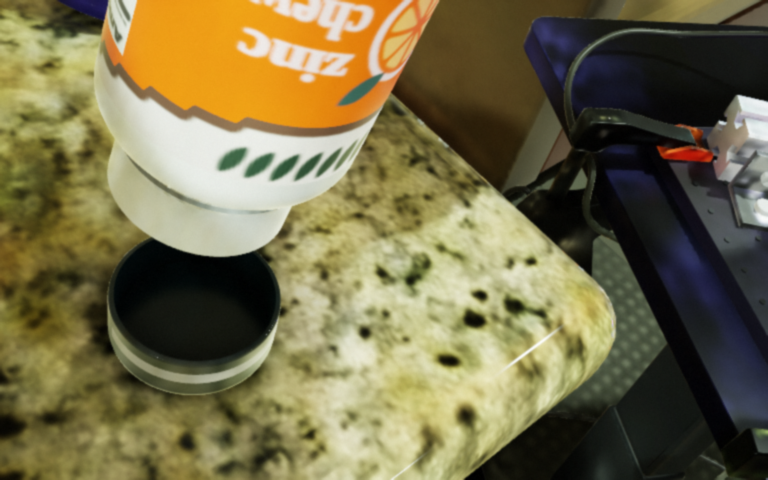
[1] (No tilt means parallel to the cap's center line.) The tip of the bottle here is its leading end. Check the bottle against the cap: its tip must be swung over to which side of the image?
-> Right
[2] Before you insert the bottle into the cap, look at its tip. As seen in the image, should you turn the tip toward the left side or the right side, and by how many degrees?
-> The right side, 10.6 degrees
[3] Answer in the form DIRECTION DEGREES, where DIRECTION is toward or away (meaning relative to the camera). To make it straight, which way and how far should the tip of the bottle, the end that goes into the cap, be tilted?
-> away 2.9
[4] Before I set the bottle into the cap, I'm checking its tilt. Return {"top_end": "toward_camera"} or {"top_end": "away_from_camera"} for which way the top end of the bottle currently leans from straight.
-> {"top_end": "away_from_camera"}
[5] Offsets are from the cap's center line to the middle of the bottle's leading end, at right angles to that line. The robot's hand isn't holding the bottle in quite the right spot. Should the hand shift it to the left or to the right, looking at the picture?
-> It should shift it to the right.
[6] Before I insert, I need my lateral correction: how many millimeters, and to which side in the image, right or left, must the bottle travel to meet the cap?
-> 1.6 mm, right
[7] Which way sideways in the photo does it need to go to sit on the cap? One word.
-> right
